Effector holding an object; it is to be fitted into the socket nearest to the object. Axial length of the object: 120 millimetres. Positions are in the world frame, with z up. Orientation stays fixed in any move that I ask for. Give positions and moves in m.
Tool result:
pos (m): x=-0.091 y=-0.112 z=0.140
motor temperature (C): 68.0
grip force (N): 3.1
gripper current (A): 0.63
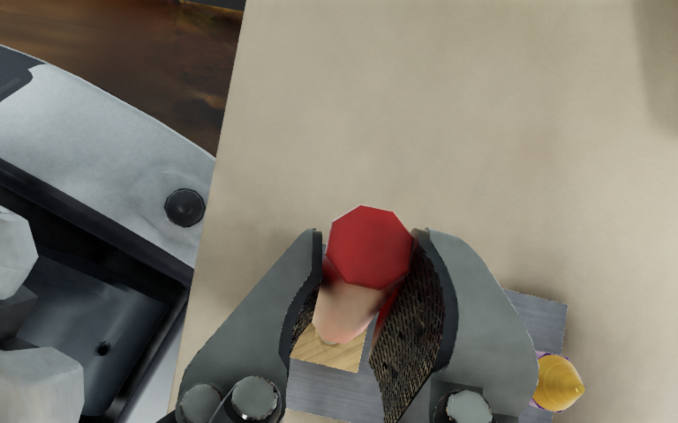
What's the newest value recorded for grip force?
3.1 N
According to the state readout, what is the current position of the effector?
x=-0.091 y=-0.112 z=0.140
